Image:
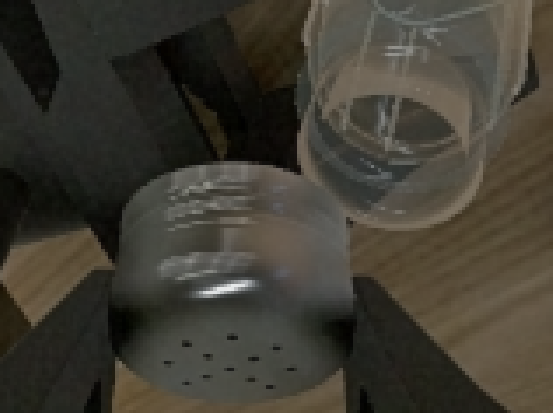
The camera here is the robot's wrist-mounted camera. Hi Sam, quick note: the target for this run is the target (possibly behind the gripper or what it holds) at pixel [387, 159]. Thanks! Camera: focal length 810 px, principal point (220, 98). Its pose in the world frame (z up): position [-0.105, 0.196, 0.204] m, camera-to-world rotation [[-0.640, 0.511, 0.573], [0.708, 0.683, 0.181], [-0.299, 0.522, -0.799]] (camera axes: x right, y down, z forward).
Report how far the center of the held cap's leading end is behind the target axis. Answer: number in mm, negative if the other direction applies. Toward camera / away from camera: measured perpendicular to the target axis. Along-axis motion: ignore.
5.3

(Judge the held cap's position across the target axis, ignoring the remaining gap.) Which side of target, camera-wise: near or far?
Far.

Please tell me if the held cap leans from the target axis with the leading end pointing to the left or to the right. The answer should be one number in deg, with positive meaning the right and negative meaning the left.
-17.1

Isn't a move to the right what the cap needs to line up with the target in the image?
Yes

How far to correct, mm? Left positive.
-18.8 mm

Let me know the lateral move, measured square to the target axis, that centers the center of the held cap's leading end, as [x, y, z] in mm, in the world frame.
[-14.3, 13.2, 0.0]

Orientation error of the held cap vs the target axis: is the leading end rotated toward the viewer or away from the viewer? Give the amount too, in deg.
toward, 10.9°

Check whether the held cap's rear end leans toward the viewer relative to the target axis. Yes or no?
no

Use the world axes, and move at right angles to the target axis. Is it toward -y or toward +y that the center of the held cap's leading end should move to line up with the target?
+y
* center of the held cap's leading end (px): (234, 231)
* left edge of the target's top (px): (299, 129)
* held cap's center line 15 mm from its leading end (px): (231, 324)
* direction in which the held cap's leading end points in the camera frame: [0.04, -0.73, 0.69]
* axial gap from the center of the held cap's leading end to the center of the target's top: 22.2 mm
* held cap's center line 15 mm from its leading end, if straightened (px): (202, 305)
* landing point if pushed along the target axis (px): (271, 146)
